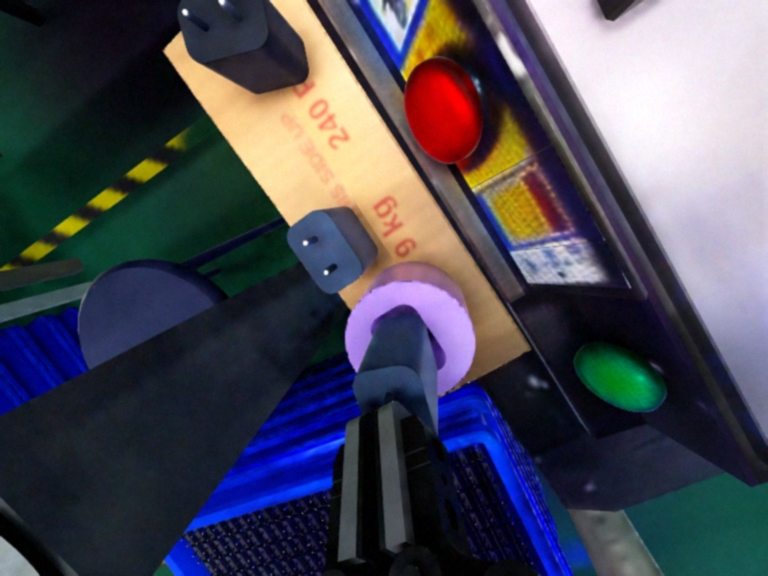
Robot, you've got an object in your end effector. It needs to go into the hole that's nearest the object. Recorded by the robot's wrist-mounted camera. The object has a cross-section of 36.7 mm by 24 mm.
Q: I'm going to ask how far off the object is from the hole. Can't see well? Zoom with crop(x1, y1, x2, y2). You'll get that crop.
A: crop(330, 260, 490, 420)
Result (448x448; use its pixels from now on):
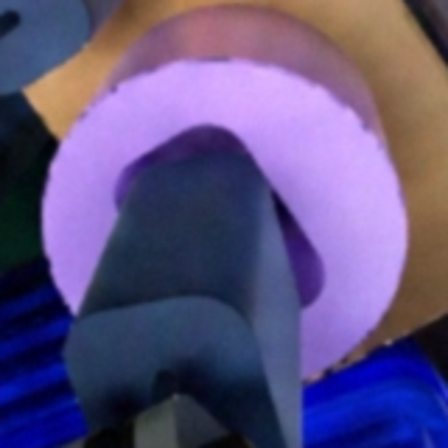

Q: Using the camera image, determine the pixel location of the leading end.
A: [215, 251]

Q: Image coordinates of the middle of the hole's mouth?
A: [219, 235]

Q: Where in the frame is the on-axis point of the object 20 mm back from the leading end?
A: [204, 313]

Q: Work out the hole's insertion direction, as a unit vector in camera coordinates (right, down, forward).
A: [0.14, -0.27, 0.95]

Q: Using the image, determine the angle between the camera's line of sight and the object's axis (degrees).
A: 28

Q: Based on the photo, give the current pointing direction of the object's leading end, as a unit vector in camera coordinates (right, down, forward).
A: [0.15, -0.30, 0.94]

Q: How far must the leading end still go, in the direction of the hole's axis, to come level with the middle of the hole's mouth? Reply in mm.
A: 0.7 mm

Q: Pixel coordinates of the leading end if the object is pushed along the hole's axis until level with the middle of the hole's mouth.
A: [215, 249]

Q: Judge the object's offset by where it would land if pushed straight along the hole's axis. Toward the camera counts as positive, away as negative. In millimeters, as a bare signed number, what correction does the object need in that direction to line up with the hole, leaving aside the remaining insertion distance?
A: 2.7

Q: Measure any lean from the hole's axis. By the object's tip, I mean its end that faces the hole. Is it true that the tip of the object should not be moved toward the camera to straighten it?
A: Yes

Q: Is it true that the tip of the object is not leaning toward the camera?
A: No

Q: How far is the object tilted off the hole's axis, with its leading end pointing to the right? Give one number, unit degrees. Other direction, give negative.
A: 0

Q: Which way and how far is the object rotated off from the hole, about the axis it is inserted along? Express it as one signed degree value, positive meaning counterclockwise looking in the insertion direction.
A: -19°

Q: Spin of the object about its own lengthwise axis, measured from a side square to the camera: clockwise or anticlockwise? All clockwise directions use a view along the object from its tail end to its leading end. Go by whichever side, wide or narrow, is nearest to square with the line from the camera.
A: Anticlockwise
